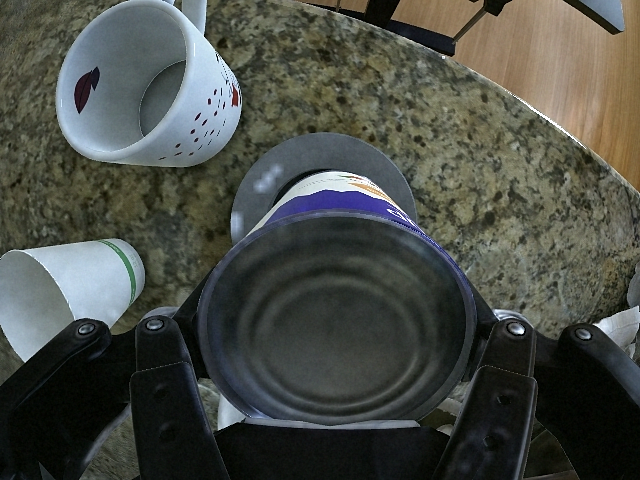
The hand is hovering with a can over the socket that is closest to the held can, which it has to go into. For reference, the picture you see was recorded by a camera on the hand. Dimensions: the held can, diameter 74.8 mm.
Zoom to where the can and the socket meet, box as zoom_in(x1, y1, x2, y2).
zoom_in(190, 120, 480, 410)
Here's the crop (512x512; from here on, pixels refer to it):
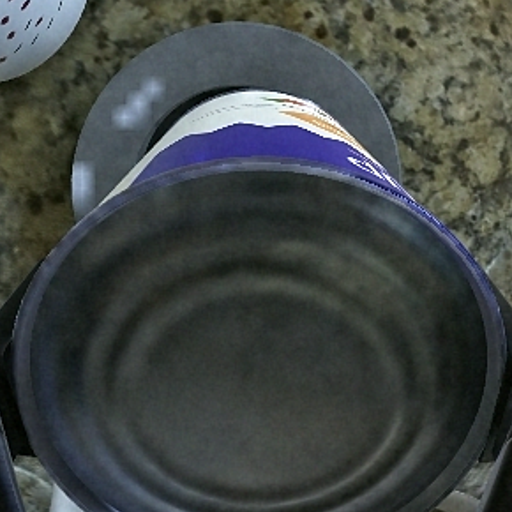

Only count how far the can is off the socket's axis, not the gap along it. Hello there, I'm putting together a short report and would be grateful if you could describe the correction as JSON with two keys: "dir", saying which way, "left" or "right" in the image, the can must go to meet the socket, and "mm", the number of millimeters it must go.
{"dir": "left", "mm": 5.1}

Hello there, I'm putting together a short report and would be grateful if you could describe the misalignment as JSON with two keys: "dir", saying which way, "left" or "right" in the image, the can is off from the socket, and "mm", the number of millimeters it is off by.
{"dir": "right", "mm": 5.1}

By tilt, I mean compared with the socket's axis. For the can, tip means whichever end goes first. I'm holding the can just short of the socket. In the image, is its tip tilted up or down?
Up

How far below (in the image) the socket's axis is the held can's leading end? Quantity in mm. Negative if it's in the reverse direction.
-0.4

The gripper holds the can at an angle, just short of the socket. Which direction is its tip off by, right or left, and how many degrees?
Right, 3.6 degrees

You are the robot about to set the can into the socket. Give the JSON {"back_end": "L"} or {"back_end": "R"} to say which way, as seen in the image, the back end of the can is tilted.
{"back_end": "L"}

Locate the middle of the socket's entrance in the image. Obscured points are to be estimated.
[238, 192]

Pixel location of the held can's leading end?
[257, 203]

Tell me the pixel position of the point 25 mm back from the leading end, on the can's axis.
[257, 228]

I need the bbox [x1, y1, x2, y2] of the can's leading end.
[143, 88, 370, 307]

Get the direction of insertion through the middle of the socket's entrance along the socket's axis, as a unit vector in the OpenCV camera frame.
[-0.02, -0.19, 0.98]

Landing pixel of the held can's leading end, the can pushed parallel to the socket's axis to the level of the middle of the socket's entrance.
[252, 191]

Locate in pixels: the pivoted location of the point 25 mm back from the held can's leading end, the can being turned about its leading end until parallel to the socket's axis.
[263, 219]

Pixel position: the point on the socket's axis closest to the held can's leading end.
[241, 204]
